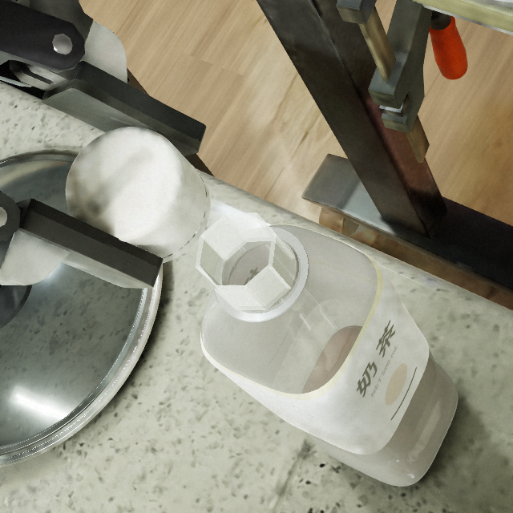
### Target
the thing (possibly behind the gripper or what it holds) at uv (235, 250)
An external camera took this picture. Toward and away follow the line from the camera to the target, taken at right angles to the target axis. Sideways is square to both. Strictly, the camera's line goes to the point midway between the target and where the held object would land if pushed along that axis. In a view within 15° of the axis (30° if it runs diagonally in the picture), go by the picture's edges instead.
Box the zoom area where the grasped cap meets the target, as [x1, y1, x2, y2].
[60, 120, 310, 370]
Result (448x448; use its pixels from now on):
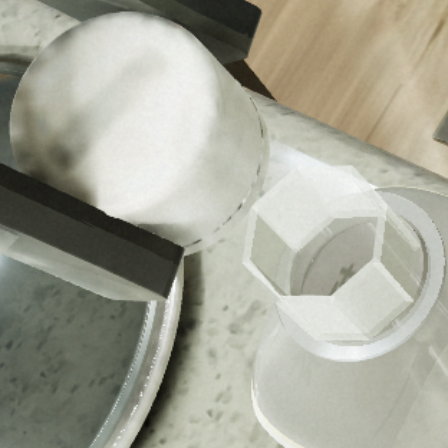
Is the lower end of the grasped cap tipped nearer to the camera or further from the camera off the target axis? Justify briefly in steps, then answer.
If it were straight, the grasped cap would be seen about 36° from end-on
It's seen about 27° from end-on
Its upper end leans 36 - 27 = 9° nearer to the camera, so its lower end points further from the camera
Answer: Further
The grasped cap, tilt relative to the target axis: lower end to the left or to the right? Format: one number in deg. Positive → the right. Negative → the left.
0
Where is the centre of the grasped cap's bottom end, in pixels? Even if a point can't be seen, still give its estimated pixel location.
(169, 162)
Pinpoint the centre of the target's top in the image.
(314, 232)
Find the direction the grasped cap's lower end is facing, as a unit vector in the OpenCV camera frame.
[0.23, 0.28, 0.93]
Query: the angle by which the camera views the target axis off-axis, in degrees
31°
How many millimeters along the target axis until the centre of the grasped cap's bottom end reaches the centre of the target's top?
36.4 mm
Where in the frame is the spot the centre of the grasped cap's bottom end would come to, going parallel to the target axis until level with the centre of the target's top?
(261, 253)
